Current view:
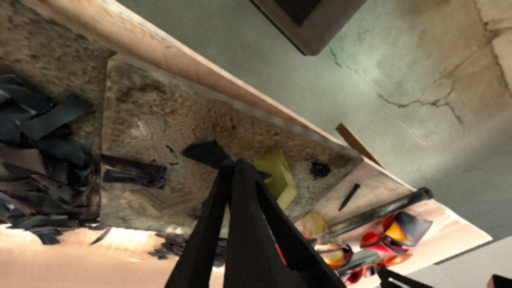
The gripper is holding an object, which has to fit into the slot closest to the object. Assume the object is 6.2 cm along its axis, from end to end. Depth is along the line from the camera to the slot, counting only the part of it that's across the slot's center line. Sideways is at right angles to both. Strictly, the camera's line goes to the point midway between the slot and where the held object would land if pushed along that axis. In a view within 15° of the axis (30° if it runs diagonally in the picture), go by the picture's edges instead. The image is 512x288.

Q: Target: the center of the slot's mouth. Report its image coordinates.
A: (263, 182)
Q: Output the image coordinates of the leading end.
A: (261, 181)
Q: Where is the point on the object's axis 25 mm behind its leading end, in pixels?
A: (239, 169)
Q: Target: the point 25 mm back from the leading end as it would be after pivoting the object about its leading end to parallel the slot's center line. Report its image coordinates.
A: (248, 174)
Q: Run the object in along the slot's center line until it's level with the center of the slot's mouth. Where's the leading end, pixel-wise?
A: (263, 181)
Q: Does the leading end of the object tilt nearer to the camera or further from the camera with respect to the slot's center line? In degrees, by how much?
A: 17° nearer
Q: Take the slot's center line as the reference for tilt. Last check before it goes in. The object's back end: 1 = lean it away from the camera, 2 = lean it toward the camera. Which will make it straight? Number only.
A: 2
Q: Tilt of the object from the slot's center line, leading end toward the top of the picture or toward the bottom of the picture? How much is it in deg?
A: 1° down
